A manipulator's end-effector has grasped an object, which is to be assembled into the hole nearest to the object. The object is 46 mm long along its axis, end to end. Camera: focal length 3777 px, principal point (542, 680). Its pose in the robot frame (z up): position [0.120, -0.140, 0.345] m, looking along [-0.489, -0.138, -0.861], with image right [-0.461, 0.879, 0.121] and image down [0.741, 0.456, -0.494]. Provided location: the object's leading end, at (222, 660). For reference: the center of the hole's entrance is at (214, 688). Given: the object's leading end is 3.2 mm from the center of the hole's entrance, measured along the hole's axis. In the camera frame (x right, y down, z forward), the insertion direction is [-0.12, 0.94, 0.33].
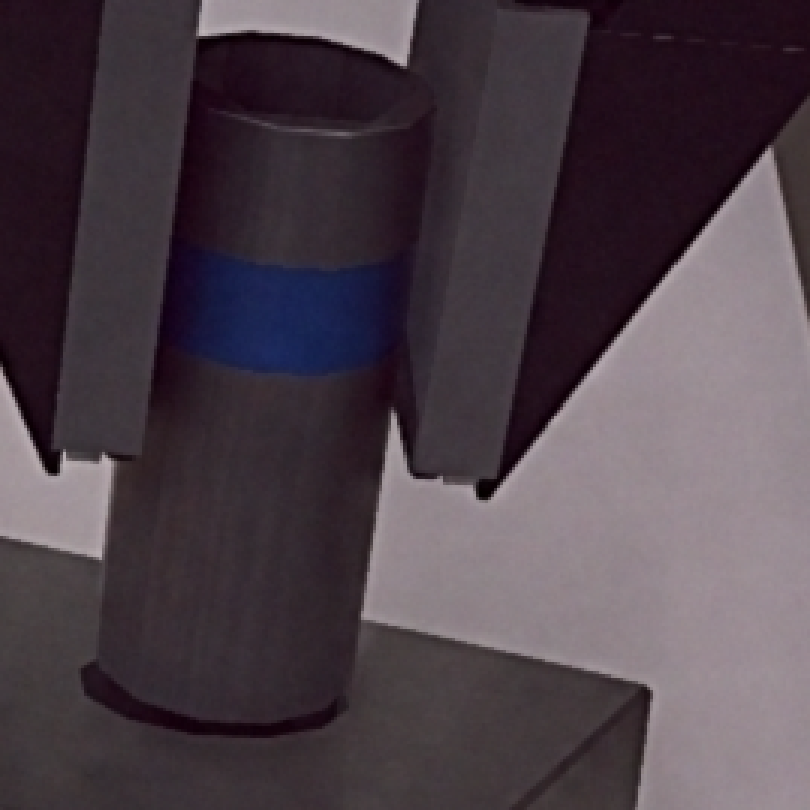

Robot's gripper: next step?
Tilt the object's rear end 9° further from the camera, pivoting on its leading end. Shift the object 2.5 mm further from the camera. Then slide it straight in.
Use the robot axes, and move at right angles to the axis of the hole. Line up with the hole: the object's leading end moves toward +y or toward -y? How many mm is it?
-y, 1.2 mm
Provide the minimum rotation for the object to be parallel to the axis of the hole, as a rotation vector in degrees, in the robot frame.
[5, -8, 1]
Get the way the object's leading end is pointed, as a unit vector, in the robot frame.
[0.49, 0.20, -0.85]
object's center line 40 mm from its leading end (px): (288, 160)
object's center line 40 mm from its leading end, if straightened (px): (275, 134)
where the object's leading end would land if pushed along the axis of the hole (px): (218, 700)
